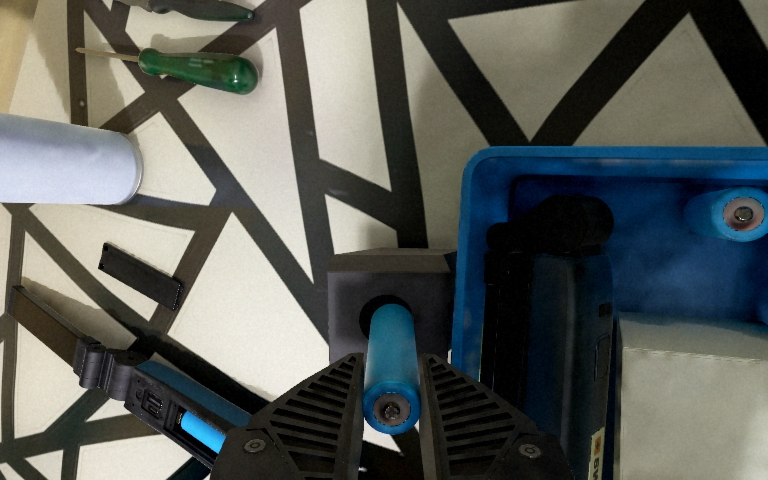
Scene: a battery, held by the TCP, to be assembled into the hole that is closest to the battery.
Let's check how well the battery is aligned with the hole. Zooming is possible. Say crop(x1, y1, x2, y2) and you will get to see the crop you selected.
crop(320, 260, 470, 410)
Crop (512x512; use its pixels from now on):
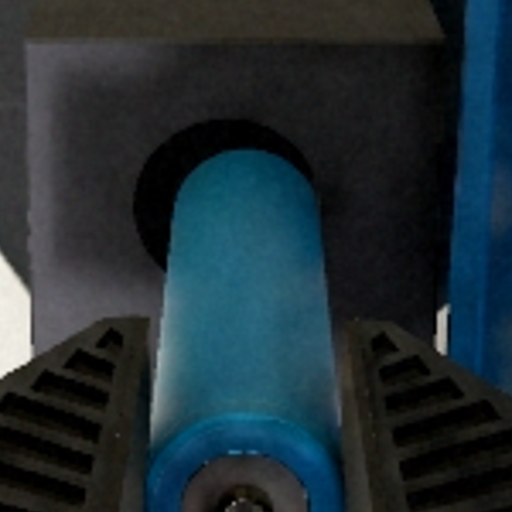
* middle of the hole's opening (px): [226, 207]
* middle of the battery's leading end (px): [246, 215]
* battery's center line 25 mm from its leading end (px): [245, 303]
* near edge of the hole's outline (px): [224, 118]
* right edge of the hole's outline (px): [320, 204]
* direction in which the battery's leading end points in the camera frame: [0.02, -0.24, 0.97]
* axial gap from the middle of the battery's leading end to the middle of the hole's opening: 1.3 mm
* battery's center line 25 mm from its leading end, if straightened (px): [249, 302]
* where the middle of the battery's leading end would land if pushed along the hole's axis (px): [245, 211]
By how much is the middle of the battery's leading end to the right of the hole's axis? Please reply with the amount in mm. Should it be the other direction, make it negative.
2.4
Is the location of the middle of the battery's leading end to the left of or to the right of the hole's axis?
right
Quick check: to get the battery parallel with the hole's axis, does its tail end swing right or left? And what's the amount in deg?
1° right
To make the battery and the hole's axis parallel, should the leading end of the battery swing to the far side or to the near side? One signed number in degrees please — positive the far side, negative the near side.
0
